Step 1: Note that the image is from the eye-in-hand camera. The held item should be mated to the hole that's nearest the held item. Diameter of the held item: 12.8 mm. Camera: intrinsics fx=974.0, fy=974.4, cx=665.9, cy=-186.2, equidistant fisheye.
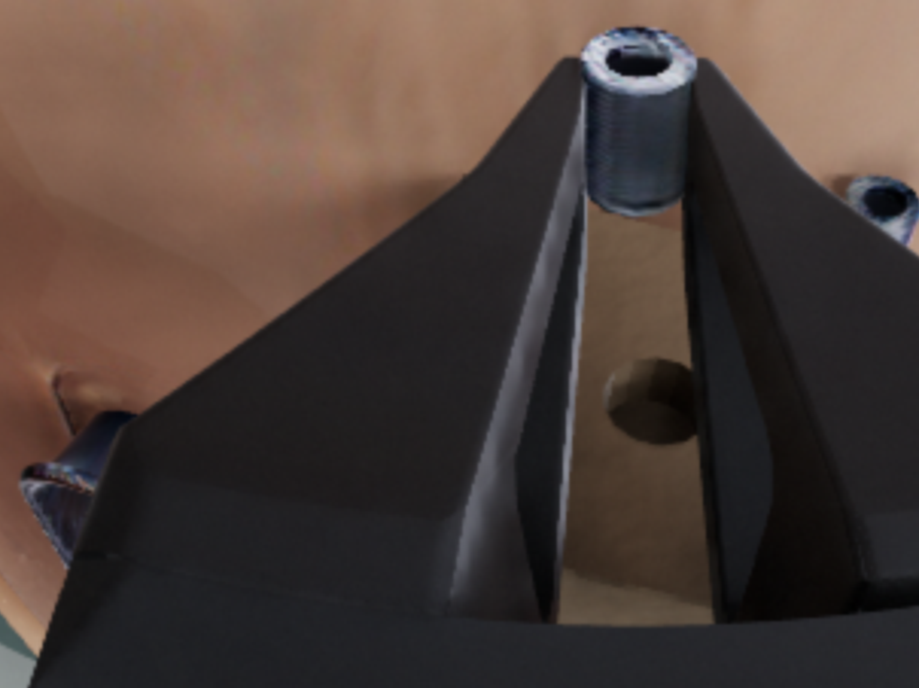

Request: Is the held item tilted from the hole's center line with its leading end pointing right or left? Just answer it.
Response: Right

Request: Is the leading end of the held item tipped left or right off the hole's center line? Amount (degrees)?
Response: 6° right

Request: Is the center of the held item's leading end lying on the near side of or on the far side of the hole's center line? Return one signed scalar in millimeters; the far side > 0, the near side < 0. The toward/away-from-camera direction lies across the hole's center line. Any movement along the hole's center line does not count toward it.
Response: 8.2

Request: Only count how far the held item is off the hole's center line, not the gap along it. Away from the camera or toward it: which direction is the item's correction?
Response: Toward the camera.

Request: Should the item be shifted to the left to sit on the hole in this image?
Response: No

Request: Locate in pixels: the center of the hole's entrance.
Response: (658, 400)

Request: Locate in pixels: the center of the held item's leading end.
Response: (635, 182)

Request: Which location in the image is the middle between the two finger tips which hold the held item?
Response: (635, 97)

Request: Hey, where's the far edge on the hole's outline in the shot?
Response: (666, 358)

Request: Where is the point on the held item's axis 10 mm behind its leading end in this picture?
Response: (636, 117)

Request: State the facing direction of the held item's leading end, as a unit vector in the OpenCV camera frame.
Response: [-0.03, 0.93, 0.36]

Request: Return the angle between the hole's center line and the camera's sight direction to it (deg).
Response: 35

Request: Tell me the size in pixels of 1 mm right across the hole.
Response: 7.6

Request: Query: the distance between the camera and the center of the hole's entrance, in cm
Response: 13.6 cm

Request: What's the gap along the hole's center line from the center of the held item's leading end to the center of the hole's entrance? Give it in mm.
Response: 32.1 mm

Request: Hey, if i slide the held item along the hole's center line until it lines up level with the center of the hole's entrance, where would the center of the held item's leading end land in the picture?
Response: (606, 341)

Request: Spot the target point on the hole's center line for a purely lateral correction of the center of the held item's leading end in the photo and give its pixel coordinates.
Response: (698, 245)
